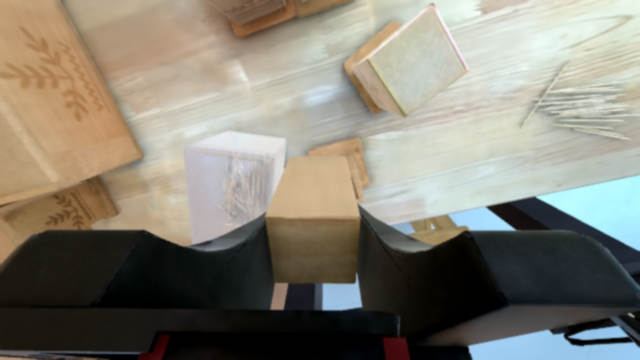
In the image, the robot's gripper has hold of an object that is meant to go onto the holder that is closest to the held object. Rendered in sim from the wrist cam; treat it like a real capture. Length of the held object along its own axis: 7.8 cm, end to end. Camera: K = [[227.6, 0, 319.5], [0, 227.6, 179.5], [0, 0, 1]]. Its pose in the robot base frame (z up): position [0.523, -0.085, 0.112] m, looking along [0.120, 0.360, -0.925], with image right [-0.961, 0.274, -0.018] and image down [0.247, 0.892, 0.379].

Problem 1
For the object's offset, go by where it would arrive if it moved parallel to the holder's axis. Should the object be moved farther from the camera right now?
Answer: Yes
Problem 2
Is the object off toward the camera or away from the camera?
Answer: toward the camera
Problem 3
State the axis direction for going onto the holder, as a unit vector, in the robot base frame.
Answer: [0.00, 0.00, -1.00]
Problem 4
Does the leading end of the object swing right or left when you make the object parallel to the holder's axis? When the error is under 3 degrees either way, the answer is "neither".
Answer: neither
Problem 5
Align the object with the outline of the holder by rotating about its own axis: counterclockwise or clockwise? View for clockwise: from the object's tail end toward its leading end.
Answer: counterclockwise
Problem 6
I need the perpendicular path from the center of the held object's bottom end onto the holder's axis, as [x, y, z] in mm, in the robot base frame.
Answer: [-16.5, 16.3, 0.0]
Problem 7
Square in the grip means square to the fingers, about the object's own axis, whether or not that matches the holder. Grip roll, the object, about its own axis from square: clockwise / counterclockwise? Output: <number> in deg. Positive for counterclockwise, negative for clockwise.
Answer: 1
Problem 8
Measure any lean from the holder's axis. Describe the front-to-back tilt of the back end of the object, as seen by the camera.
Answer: Leaning away from the camera
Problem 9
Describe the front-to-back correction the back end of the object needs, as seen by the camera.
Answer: Leaning toward the camera
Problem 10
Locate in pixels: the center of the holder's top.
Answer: (342, 190)
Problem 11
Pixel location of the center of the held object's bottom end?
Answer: (318, 181)
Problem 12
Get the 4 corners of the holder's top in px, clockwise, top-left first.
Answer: (319, 178), (357, 168), (365, 202), (329, 211)
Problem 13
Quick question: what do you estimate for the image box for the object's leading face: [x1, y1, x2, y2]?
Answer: [289, 155, 346, 205]
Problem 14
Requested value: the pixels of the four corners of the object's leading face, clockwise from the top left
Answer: (289, 156), (346, 155), (344, 204), (293, 205)
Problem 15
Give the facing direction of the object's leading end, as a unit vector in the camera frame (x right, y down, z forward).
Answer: [0.02, -0.43, 0.90]
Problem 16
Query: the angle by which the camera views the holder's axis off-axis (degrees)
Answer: 25 degrees
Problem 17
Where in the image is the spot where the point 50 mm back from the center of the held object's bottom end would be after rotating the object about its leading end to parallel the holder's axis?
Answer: (315, 215)
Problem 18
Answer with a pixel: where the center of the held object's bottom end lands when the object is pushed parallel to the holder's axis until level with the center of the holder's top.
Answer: (318, 178)
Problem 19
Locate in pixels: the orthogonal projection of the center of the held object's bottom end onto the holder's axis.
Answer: (343, 194)
